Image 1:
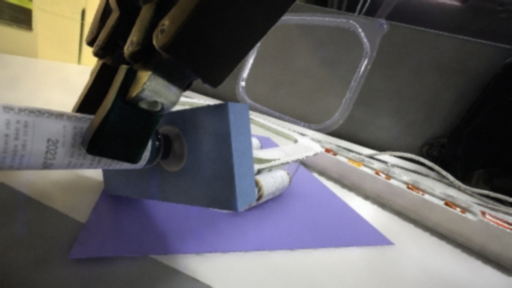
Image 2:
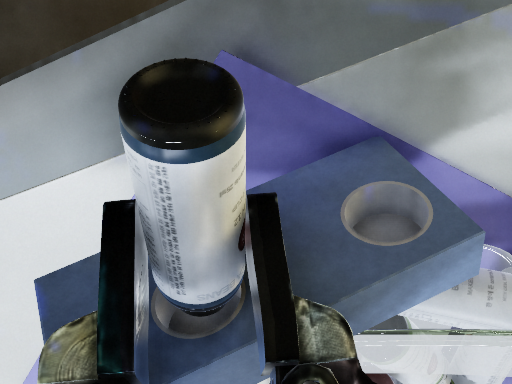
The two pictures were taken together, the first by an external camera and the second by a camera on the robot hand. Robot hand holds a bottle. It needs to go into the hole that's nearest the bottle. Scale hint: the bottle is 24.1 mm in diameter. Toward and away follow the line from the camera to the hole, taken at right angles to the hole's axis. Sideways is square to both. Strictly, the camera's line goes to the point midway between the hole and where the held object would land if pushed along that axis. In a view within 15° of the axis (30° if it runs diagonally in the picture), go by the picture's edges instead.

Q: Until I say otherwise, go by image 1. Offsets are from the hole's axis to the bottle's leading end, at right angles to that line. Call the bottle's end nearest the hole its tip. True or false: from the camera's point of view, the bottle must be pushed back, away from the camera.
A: False
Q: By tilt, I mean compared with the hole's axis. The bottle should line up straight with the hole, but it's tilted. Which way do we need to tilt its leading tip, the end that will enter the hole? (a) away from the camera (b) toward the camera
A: a
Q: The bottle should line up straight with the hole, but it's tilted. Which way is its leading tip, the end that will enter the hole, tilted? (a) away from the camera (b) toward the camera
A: b
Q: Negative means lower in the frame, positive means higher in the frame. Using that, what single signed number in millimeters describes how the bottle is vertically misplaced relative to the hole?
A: +1.3 mm
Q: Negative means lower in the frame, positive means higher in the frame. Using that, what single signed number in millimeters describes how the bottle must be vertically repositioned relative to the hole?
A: -1.3 mm
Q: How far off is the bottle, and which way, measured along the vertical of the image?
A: 1.3 mm toward the top
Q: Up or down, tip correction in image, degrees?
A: Up 10°
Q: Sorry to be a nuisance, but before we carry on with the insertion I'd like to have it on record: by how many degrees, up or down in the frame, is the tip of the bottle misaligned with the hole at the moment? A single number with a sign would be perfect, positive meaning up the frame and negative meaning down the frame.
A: -10°
